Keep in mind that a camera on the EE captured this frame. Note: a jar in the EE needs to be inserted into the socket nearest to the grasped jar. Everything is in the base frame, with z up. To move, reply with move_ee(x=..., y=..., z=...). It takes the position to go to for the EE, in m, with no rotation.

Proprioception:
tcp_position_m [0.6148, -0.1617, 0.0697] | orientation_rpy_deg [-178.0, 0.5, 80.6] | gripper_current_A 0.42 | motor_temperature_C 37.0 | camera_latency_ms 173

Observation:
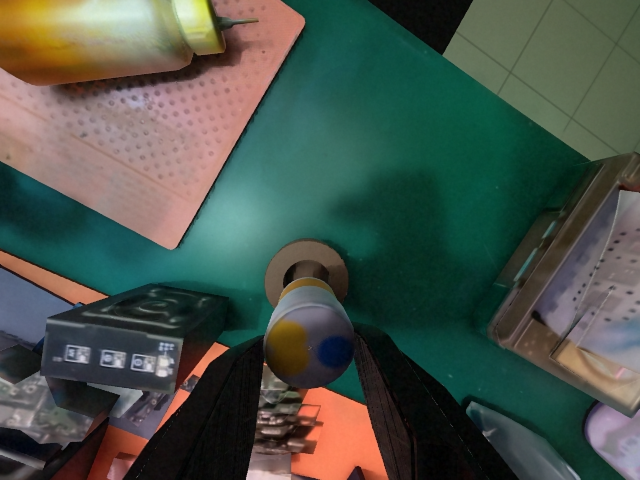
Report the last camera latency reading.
173 ms

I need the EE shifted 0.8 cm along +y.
move_ee(x=0.6148, y=-0.1537, z=0.0697)
